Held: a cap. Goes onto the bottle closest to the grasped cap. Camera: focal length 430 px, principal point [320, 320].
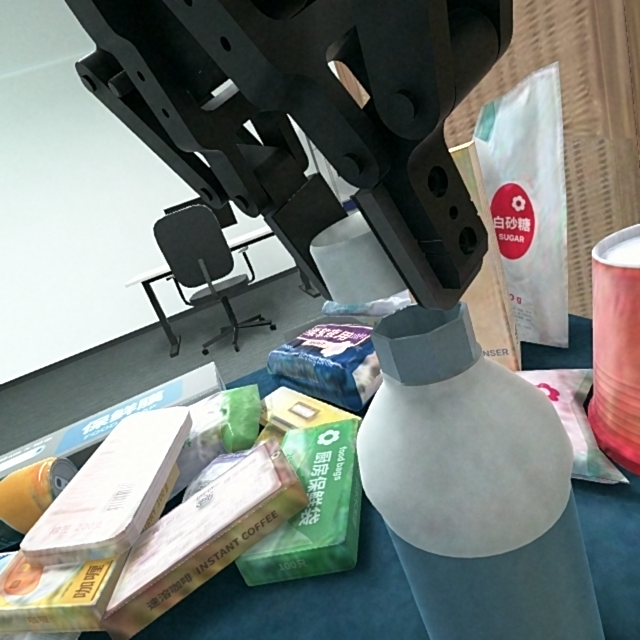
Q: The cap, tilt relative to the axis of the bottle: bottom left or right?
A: right
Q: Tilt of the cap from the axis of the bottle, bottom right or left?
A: right
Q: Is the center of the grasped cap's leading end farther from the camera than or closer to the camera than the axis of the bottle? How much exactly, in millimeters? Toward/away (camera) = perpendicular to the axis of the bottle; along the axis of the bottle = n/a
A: 1.2 mm closer
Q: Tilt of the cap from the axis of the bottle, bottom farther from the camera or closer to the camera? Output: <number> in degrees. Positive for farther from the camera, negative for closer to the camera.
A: 5
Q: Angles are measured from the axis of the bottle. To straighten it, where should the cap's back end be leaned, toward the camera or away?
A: It should be leaned away from the camera.
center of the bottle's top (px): [417, 318]
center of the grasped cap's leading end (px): [388, 273]
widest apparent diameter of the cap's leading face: 125 px
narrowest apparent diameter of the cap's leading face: 39 px
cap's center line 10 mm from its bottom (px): [375, 242]
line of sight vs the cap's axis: 72°
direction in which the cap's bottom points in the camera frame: [0.41, 0.85, 0.34]
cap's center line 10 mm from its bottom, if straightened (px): [378, 241]
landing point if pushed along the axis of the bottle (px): [403, 323]
